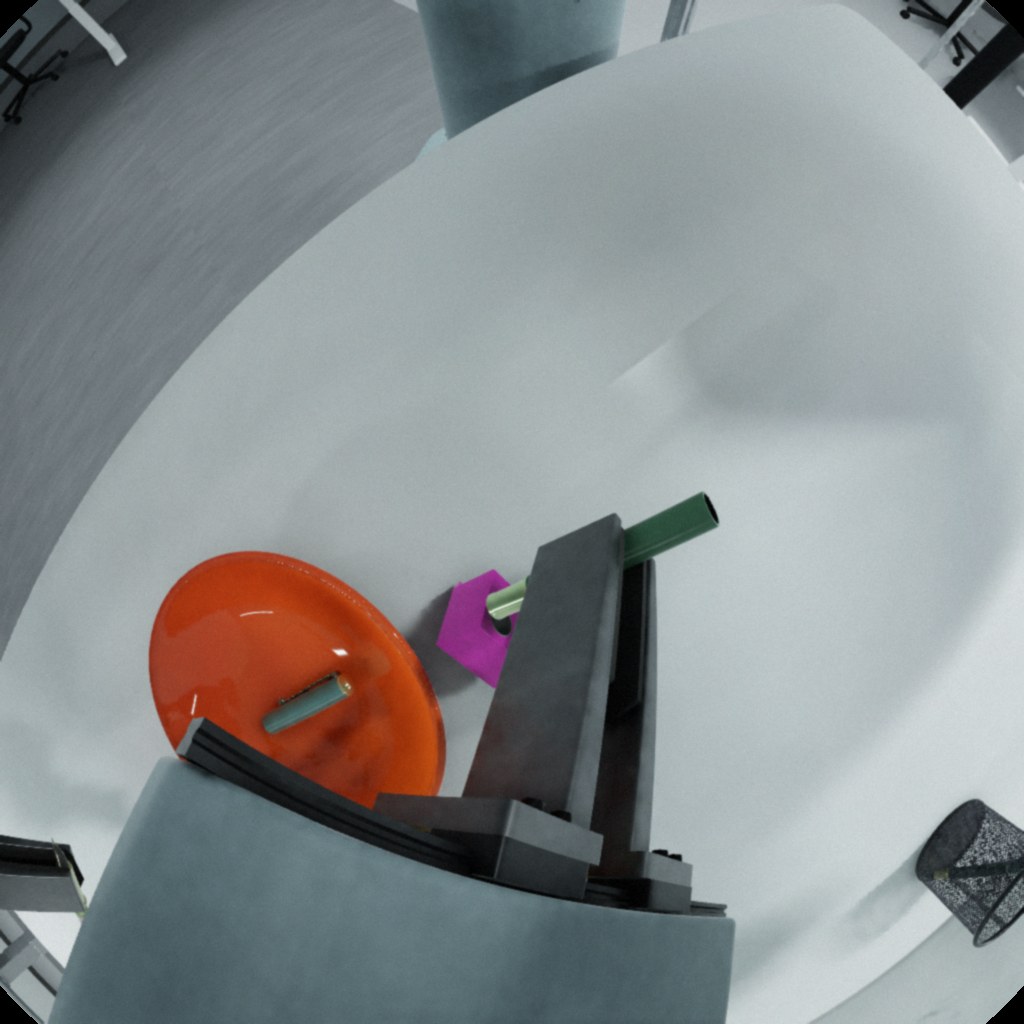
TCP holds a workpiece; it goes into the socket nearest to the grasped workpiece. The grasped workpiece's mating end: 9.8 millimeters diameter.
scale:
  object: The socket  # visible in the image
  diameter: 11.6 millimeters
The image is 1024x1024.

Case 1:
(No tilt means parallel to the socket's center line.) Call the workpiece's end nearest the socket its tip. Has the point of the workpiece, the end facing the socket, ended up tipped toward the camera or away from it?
Away from it
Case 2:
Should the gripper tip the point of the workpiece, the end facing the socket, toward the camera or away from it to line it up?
Toward the camera
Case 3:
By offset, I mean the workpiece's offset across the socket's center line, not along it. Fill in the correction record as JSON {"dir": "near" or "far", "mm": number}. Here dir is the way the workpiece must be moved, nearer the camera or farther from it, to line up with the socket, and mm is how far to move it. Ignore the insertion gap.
{"dir": "far", "mm": 8}
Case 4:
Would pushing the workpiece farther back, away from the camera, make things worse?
No
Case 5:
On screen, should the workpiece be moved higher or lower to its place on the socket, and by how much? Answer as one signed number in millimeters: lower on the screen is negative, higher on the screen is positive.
-6 mm
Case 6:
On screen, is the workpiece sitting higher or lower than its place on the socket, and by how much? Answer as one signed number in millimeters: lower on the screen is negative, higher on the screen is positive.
+6 mm
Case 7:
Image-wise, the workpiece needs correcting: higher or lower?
Lower
